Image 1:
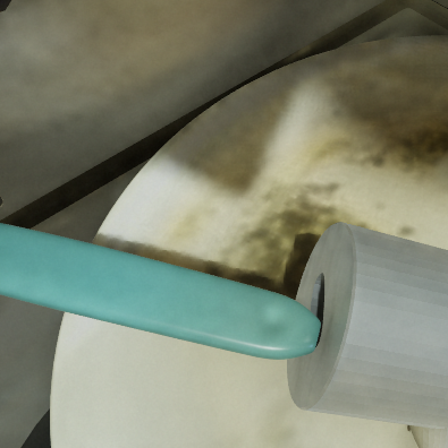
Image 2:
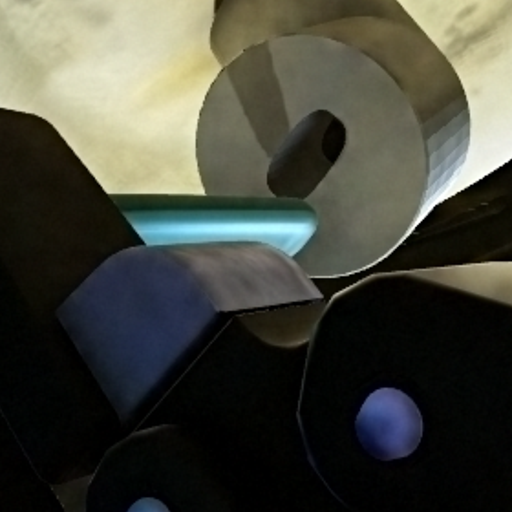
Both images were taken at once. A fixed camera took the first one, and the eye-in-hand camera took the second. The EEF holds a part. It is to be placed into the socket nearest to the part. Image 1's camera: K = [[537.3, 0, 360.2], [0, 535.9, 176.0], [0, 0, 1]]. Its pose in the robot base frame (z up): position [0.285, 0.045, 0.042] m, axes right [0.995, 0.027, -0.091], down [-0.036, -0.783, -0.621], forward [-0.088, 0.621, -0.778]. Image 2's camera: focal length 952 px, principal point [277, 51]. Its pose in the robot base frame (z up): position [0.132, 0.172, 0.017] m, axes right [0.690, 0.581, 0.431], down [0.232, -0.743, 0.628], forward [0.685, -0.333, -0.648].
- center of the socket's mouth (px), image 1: [316, 310]
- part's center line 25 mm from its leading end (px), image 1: [209, 309]
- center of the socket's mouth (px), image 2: [305, 157]
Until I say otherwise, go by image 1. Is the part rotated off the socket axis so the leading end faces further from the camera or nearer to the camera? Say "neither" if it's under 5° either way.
nearer
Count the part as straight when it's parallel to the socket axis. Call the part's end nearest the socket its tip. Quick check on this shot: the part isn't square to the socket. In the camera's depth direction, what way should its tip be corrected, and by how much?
Away from the camera, 15.0°
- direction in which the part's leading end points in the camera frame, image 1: [0.96, 0.26, 0.05]
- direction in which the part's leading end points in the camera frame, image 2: [0.44, 0.14, 0.89]
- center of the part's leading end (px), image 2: [302, 233]
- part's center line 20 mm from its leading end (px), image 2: [251, 236]
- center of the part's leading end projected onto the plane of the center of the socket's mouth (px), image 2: [307, 229]
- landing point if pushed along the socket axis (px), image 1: [327, 338]
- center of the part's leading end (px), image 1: [318, 336]
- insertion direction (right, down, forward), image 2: [0.39, -0.12, 0.91]
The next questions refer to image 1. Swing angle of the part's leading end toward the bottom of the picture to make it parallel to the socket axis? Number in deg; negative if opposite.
-2.9
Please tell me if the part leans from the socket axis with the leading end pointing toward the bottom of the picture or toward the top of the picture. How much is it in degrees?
2.9° down
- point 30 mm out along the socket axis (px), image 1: [196, 285]
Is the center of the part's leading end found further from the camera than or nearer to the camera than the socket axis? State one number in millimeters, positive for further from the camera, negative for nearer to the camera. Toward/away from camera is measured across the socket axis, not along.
-12
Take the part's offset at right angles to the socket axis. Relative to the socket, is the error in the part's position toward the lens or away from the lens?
Toward the lens
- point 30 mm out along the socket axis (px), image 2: [235, 199]
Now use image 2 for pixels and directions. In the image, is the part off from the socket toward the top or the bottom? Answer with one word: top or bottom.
bottom
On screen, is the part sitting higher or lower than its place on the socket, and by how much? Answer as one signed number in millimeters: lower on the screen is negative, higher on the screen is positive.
-14 mm
